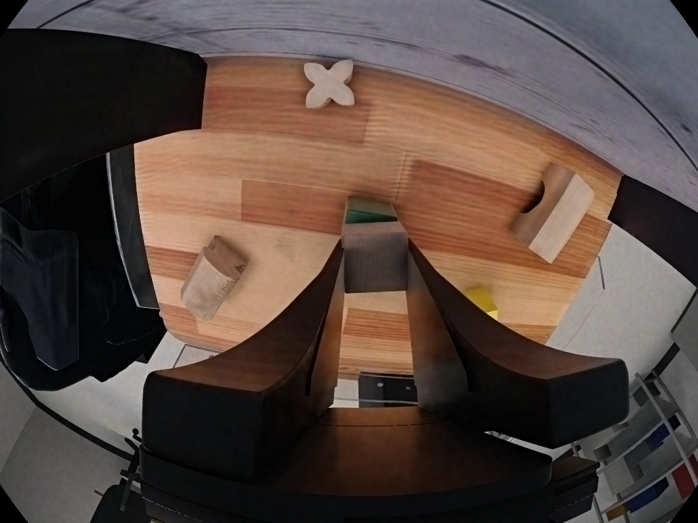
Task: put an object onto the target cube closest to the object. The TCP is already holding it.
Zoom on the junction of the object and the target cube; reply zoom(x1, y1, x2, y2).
zoom(290, 190, 420, 320)
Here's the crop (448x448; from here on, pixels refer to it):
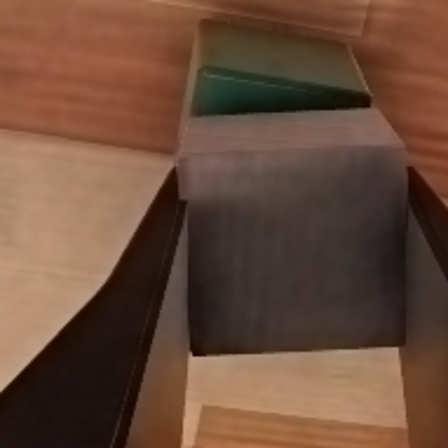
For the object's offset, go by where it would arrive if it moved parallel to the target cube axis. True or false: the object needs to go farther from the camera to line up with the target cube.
False
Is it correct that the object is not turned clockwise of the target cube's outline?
Yes
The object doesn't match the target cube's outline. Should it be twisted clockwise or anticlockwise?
clockwise
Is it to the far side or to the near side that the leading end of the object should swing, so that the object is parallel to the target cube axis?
Near side
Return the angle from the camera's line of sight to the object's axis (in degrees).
16 degrees
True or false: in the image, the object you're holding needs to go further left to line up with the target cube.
True
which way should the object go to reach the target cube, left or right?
left
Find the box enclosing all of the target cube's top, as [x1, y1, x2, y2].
[168, 66, 376, 256]
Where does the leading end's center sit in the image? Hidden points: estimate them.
[287, 200]
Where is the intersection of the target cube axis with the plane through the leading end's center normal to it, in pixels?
[271, 176]
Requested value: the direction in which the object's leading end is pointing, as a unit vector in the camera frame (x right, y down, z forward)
[0.04, -0.31, 0.95]
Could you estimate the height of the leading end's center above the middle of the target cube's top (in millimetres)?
3.9 mm
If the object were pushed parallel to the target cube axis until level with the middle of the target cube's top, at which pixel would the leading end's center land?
[285, 189]
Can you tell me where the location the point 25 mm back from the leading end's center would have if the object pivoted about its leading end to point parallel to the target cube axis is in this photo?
[301, 284]
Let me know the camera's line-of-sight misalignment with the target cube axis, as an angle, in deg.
26 degrees
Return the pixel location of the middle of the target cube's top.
[269, 165]
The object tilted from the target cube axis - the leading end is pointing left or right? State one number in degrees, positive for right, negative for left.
0
